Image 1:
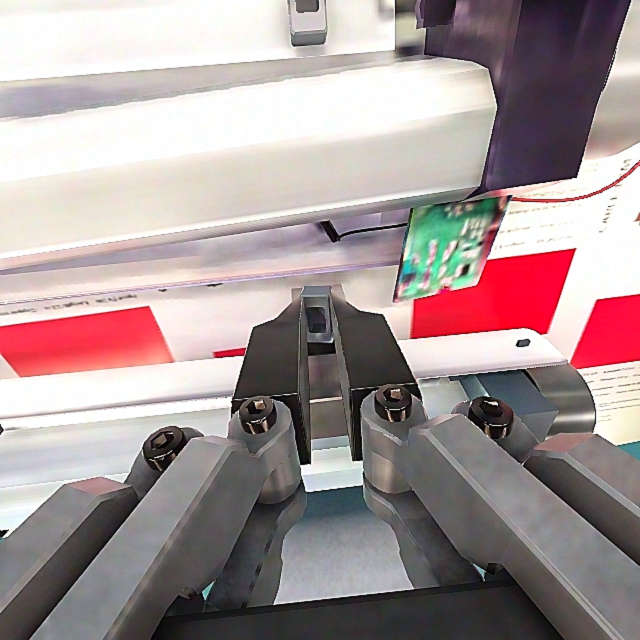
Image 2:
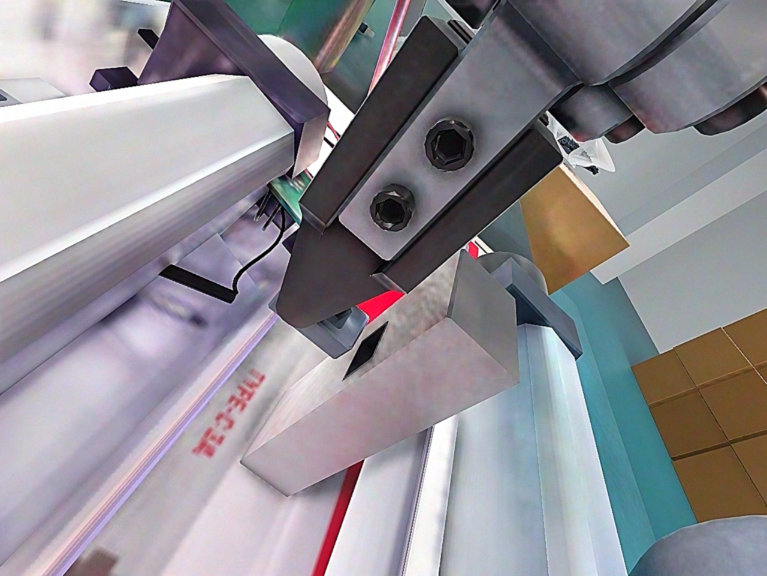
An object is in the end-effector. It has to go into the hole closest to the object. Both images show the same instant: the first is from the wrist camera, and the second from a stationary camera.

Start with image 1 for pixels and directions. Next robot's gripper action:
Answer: Roll the object 13° counterclockwise, as seen from its rear end. Then slide it straight in.
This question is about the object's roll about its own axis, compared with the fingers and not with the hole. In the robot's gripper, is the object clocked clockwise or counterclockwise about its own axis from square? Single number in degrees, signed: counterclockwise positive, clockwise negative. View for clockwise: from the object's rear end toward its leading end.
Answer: -11
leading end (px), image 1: (320, 337)
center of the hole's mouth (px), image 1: (320, 346)
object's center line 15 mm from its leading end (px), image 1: (316, 302)
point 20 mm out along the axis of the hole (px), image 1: (317, 299)
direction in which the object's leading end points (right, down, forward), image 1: [0.09, 0.86, 0.51]
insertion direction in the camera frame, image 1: [0.07, 0.85, 0.52]
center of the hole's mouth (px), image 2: (366, 349)
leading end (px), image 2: (353, 338)
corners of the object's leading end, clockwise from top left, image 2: (355, 328), (371, 316), (351, 350), (335, 360)
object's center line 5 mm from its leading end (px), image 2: (337, 324)
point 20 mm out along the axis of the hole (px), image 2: (299, 292)
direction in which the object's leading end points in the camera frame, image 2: [0.74, 0.64, 0.19]
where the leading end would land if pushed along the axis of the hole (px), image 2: (366, 349)
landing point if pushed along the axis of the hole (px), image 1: (321, 345)
